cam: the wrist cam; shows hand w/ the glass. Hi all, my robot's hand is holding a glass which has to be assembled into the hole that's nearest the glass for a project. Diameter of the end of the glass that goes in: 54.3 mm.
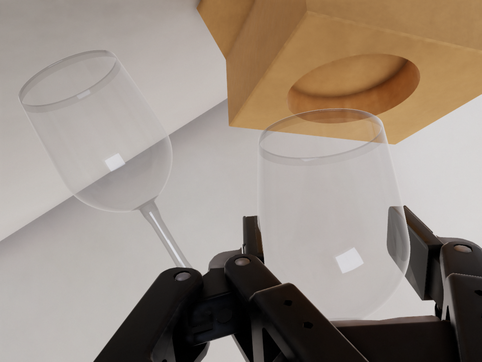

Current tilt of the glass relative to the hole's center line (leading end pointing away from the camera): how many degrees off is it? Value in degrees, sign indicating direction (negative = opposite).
-1.5
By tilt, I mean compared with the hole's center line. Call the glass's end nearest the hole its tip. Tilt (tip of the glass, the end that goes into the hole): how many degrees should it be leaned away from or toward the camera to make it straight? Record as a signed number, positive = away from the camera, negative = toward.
1.5°
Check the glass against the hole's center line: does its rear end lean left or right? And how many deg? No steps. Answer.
0.7° left
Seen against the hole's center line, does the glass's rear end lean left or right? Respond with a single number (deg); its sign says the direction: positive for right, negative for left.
-0.7
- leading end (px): (318, 136)
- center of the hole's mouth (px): (350, 94)
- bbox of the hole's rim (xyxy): [286, 53, 420, 123]
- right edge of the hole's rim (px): (419, 81)
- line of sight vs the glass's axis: 67.8°
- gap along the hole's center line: 17.6 mm
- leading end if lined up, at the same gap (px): (356, 131)
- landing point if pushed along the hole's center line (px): (314, 99)
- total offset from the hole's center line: 15.5 mm
